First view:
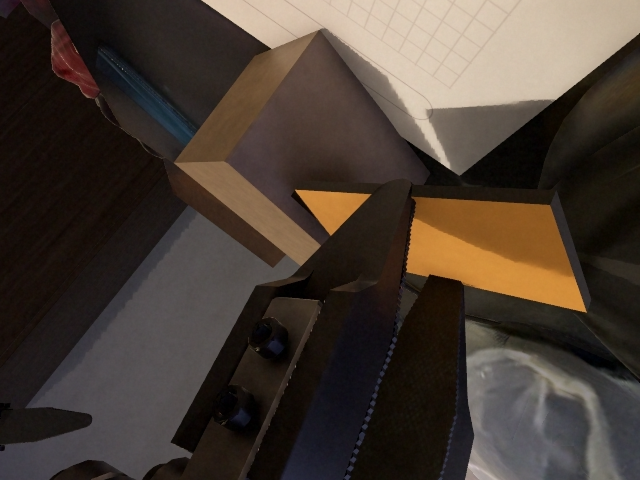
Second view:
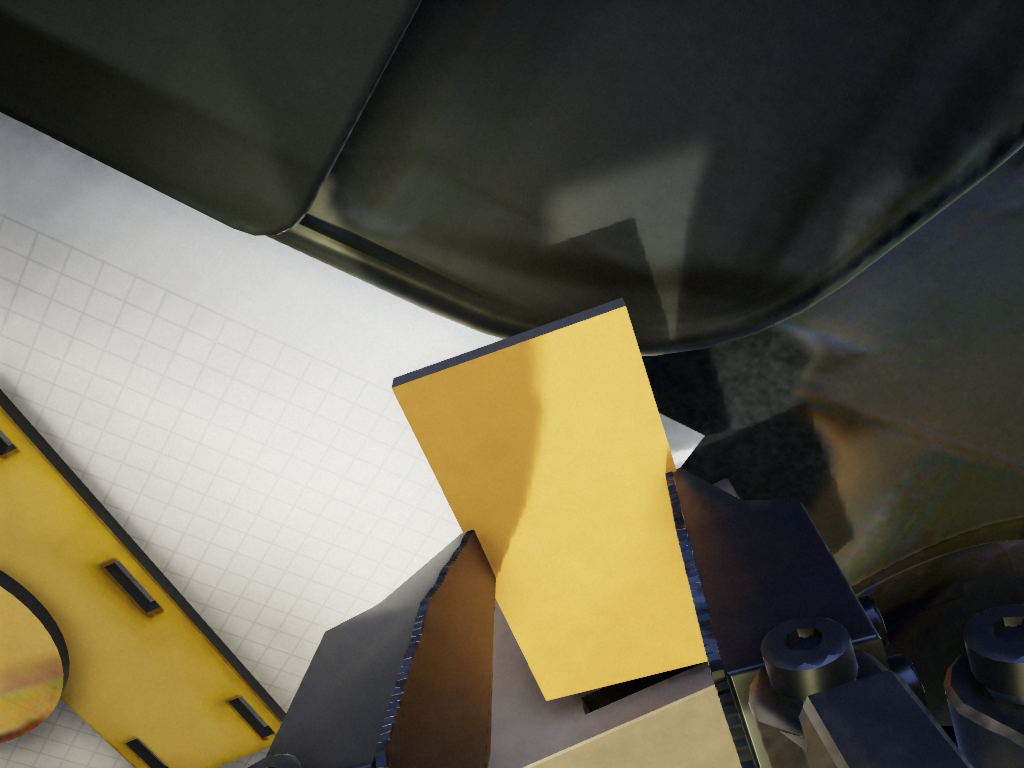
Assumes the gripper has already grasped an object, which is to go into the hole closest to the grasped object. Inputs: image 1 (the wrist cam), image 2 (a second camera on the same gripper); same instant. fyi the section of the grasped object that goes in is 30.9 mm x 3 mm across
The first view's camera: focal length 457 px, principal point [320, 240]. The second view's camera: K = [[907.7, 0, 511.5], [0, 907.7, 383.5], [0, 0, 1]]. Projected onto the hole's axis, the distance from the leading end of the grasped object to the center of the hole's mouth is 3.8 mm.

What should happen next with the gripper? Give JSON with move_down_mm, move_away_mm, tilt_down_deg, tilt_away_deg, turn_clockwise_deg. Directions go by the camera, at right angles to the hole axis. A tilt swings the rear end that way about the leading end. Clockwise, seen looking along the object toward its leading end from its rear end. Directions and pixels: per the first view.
{"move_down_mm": 0.4, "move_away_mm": 5.1, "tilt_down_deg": 0, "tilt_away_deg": -8, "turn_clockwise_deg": -4}
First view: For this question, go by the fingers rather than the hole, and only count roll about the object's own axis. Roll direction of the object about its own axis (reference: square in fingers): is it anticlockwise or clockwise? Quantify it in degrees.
Anticlockwise, 2 deg
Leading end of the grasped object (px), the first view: [325, 222]
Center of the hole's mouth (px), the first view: [330, 225]
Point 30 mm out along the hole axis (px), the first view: [410, 237]
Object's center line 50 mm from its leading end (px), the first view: [508, 250]
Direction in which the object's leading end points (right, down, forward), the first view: [-0.69, -0.13, 0.71]
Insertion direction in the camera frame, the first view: [-0.59, -0.12, 0.80]
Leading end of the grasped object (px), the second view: [638, 674]
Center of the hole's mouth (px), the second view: [670, 667]
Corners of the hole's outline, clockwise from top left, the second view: [580, 697], [755, 620], [763, 636], [584, 714]
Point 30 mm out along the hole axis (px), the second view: [598, 542]
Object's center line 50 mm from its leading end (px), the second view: [538, 415]
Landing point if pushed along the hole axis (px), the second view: [647, 688]
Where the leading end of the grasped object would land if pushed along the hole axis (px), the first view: [316, 221]
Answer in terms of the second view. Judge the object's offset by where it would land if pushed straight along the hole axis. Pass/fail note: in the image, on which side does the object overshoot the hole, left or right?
Left
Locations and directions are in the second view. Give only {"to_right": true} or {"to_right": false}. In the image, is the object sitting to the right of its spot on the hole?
{"to_right": false}
